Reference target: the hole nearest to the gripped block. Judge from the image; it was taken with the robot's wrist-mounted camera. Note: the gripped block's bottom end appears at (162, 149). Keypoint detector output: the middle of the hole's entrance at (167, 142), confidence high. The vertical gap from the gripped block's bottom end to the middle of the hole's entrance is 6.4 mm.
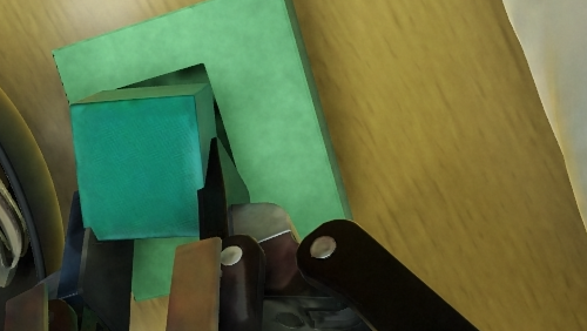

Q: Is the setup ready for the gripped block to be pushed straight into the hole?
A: No. Twist the gripped block 12° counterclockwise, as seen from its tail end. Then slide it straight in.
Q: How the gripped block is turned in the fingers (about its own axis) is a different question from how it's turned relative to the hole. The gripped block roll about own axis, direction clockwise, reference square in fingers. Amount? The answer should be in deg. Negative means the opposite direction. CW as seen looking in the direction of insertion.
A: 18
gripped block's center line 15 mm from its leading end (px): (147, 162)
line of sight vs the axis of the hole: 18°
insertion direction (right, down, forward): [0.20, -0.21, 0.96]
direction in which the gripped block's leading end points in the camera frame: [0.21, -0.22, 0.95]
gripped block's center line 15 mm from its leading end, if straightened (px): (147, 162)
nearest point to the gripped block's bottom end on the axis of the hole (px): (161, 147)
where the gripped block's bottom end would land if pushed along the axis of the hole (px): (167, 144)
